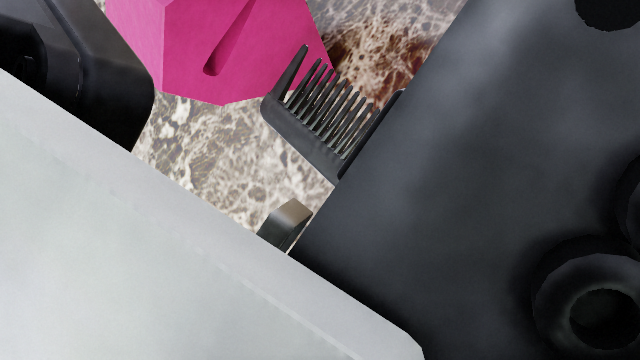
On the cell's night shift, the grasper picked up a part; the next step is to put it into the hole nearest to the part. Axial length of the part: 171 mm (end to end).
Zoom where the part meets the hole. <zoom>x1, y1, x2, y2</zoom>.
<zoom>150, 0, 410, 260</zoom>
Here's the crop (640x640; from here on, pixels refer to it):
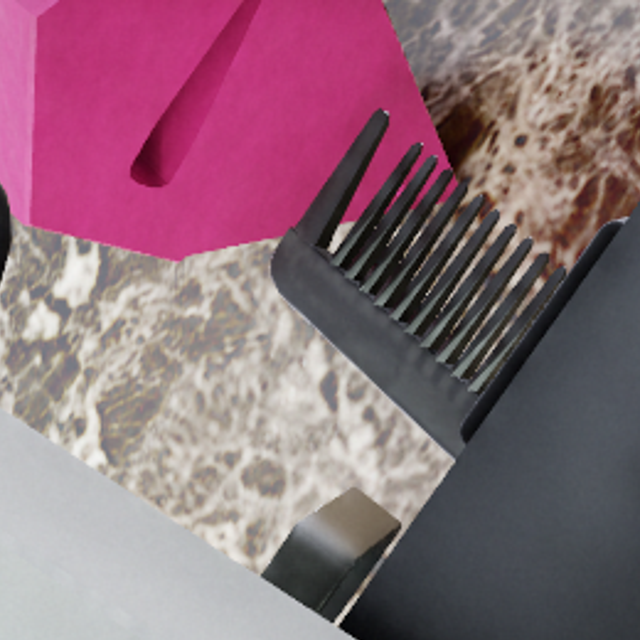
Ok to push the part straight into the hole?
No. Move the part 4.5 mm towards the camera. Then guide it straight in.
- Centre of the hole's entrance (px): (201, 87)
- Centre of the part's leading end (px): (322, 192)
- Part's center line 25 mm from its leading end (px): (462, 313)
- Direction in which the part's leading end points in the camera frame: [-0.66, -0.63, 0.41]
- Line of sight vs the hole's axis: 48°
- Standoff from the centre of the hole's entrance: 21.0 mm
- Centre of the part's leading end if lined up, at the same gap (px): (306, 176)
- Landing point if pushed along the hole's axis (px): (219, 104)
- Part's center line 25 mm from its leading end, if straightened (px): (462, 311)
